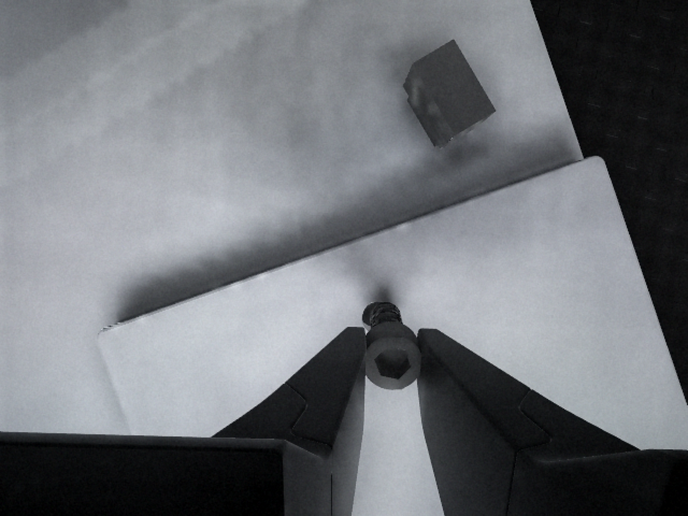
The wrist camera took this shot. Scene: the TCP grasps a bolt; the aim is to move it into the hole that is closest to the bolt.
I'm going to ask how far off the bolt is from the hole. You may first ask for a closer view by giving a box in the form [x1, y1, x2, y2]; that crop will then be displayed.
[330, 270, 440, 380]
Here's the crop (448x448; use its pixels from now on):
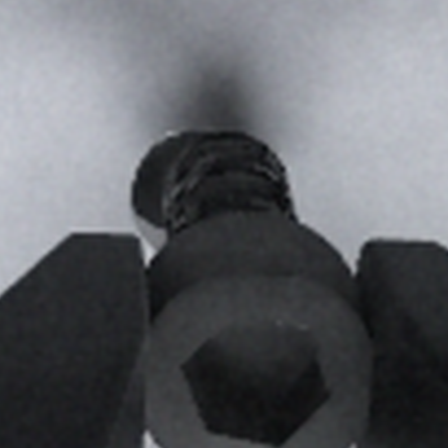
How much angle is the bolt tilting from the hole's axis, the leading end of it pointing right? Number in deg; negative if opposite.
3
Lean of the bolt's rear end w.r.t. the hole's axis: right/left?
left
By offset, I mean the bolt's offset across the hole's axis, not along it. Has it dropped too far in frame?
No
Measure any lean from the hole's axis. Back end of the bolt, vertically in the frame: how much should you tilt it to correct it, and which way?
13°, up
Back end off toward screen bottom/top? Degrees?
Toward screen bottom, 13°
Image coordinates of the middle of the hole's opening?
(198, 196)
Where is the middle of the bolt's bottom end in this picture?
(224, 188)
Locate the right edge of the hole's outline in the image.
(264, 195)
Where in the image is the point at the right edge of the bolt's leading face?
(288, 189)
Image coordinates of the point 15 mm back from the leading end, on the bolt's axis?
(239, 279)
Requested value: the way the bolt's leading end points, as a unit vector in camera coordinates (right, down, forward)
[0.03, -0.23, 0.97]
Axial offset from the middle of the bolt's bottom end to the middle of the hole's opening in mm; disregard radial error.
Hard to tell from nearly end-on: about 0 to 8 mm. A side view would help.
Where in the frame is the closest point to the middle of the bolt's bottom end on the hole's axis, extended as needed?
(205, 205)
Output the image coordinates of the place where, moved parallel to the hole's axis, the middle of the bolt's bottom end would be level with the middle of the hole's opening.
(216, 179)
